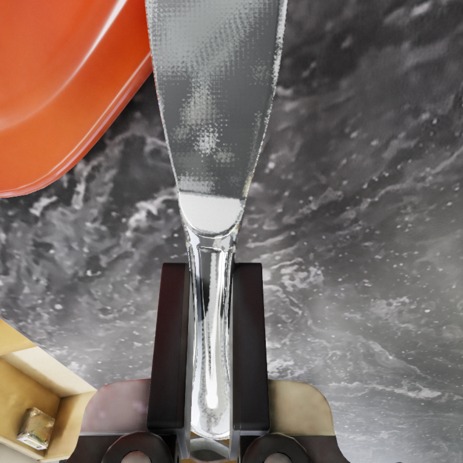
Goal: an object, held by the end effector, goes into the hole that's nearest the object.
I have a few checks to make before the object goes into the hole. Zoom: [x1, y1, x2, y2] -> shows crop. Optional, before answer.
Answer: [130, 283, 310, 463]
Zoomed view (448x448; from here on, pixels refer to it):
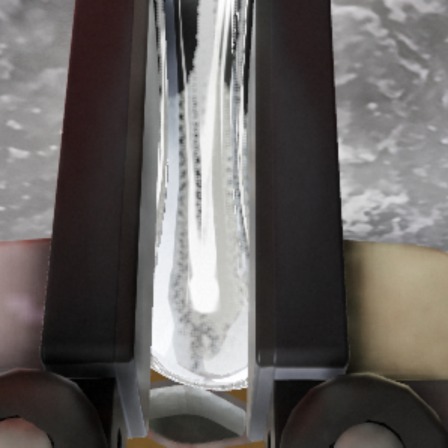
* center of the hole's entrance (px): (186, 414)
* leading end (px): (204, 377)
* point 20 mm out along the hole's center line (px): (180, 370)
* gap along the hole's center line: 29.2 mm
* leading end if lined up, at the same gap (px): (177, 348)
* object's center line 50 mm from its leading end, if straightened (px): (188, 222)
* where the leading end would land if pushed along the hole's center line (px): (210, 441)

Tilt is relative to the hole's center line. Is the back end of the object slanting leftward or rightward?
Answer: It slants rightward.

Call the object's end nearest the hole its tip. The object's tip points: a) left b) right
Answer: a

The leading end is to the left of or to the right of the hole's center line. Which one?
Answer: right

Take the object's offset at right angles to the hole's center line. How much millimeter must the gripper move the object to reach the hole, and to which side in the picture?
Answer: 3.5 mm to the left

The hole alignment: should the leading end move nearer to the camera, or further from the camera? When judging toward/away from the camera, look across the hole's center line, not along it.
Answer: further

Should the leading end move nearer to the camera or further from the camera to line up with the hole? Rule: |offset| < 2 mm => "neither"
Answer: further
